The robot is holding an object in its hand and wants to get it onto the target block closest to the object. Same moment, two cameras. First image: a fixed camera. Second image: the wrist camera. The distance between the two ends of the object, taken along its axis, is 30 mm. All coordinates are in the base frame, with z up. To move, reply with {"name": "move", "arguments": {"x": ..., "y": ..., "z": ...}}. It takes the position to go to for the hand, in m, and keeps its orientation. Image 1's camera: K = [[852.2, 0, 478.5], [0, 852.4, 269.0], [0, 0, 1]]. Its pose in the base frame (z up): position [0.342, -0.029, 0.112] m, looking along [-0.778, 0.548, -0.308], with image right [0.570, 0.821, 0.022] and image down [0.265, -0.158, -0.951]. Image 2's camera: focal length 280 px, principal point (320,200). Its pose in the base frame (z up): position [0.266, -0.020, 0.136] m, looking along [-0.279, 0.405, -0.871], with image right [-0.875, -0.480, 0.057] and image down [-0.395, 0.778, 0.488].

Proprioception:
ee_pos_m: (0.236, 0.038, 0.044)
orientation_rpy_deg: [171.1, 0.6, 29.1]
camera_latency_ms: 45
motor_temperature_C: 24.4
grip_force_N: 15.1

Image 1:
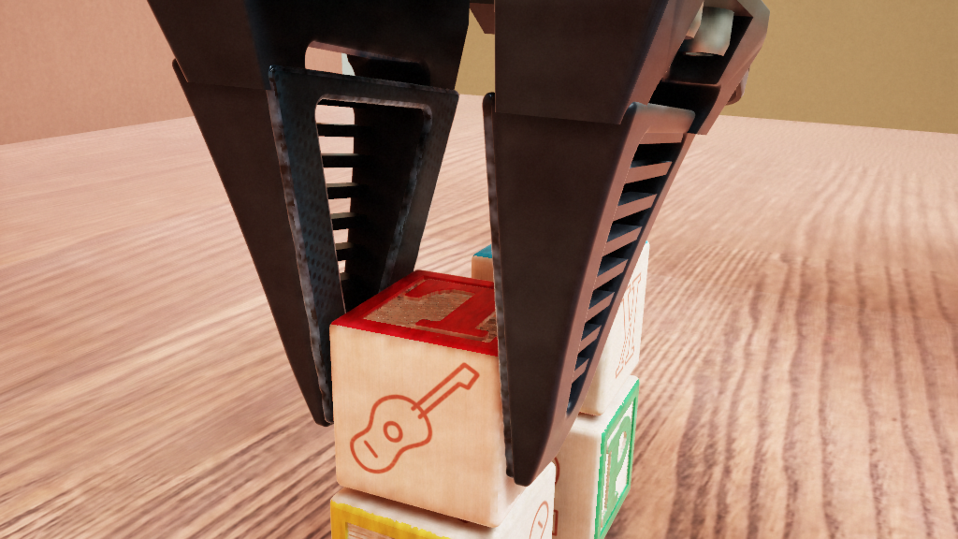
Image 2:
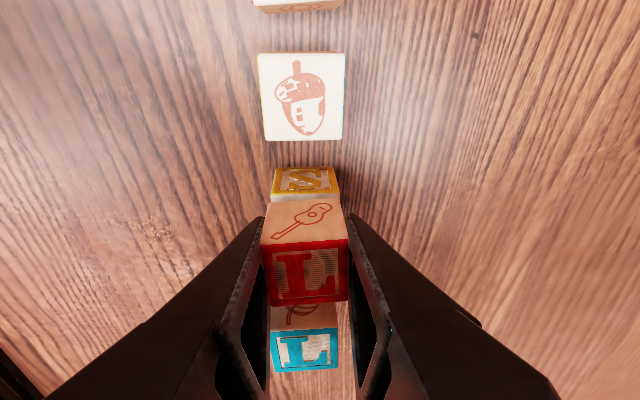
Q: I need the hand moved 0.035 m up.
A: {"name": "move", "arguments": {"x": 0.236, "y": 0.038, "z": 0.079}}
